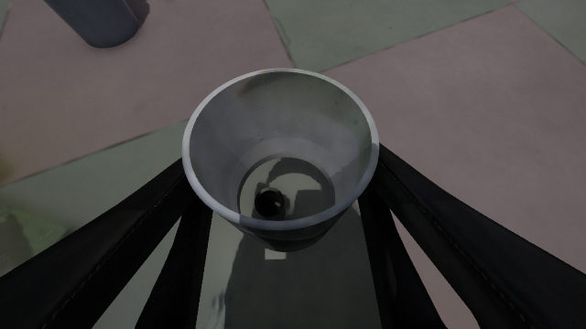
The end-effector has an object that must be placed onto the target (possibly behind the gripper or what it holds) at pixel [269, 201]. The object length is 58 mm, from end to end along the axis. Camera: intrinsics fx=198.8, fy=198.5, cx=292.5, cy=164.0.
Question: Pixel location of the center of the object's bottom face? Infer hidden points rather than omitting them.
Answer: (286, 197)

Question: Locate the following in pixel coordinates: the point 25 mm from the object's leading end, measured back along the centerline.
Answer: (285, 178)

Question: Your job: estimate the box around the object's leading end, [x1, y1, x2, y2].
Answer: [236, 154, 337, 252]

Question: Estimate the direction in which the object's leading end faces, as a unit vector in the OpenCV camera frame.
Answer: [0.00, 0.47, 0.88]

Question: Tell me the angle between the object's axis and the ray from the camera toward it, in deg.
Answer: 18.8

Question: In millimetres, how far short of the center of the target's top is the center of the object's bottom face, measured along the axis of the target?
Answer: Unclear from nearly end-on: about 6 to 19 mm. A look from the side would settle it.

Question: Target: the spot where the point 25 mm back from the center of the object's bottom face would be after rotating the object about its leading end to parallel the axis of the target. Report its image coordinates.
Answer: (285, 184)

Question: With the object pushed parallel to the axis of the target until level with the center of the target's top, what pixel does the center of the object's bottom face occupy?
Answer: (287, 202)

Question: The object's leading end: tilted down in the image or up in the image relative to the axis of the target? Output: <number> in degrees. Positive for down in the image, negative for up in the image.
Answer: +6.2

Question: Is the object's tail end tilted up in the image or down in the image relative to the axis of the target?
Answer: up

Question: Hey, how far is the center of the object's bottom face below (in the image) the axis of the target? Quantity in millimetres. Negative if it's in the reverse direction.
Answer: +1
